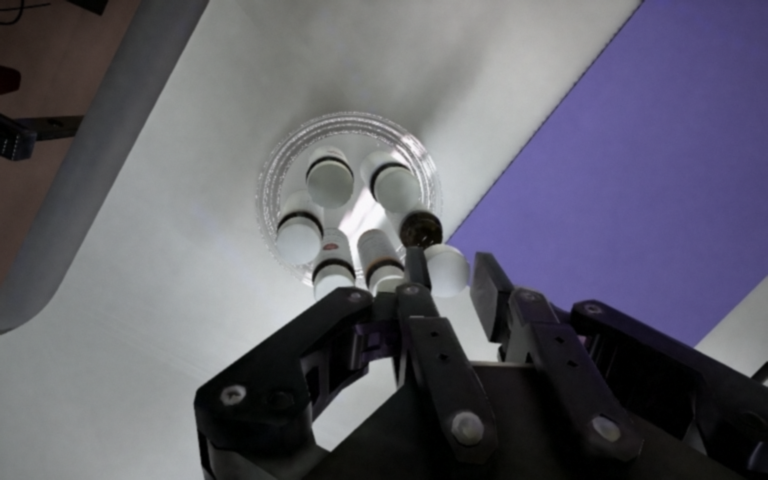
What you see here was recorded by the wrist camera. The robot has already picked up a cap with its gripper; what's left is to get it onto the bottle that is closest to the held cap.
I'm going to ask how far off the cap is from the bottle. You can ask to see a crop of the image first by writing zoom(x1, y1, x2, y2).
zoom(370, 200, 490, 320)
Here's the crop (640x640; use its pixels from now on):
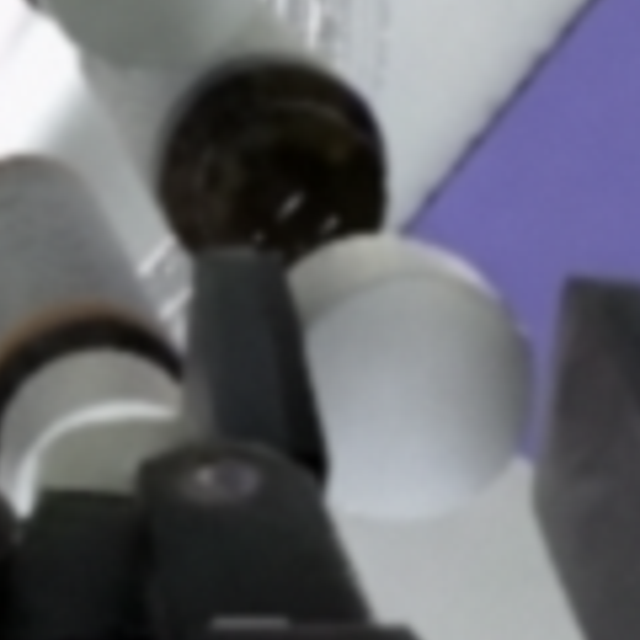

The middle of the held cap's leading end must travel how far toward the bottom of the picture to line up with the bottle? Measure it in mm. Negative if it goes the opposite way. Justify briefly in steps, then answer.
Leading end at (370, 349), bottle at (297, 206)
Gap along the axis ≈ 27.0 mm
Pushed straight on, it lands at (292, 244)
Its miss has a component of 38.8 px toward the bottom of the picture
Scale that way ≈ 9.6 px/mm
Offset = 38.8 / 9.6 = 4.0 mm
Answer: -4.0

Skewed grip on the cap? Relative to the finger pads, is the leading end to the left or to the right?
Left

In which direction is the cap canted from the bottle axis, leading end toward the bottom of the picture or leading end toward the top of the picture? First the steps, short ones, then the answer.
Leading end at (370, 349)
10 mm back along its center line: (399, 384)
If it were straight, that would be at (404, 395)
The difference has a component of 11.1 px toward the top of the picture
At about 11.24 px/mm, that's 11.1 / 11.24 = 1.0 mm
Its back end leans asin(1.0 / 10) = 6° that way, so its leading end points toward the bottom of the picture
Answer: Down

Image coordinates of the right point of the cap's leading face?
(487, 344)

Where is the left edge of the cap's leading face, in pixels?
(251, 354)

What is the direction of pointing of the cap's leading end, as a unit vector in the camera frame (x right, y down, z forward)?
[-0.10, -0.23, 0.97]
